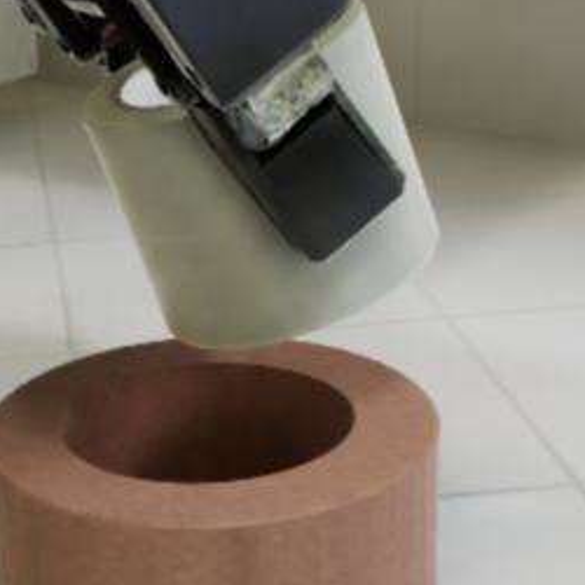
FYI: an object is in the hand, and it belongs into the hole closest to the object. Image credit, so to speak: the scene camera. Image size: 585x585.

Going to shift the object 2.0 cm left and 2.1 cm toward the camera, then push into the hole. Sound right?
Not yet. Swing the object's top 17° right and 4° away from the camera, pivoting on its leading end. Then make that move, and push it straight in.
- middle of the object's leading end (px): [299, 276]
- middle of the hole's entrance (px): [205, 417]
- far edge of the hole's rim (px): [207, 361]
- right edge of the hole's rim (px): [354, 412]
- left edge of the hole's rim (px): [59, 422]
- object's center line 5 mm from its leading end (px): [291, 254]
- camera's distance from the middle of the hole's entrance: 30.4 cm
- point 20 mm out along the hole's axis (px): [200, 322]
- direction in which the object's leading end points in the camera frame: [0.39, 0.83, 0.39]
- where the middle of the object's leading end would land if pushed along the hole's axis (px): [301, 373]
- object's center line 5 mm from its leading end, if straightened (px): [299, 252]
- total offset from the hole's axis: 2.8 cm
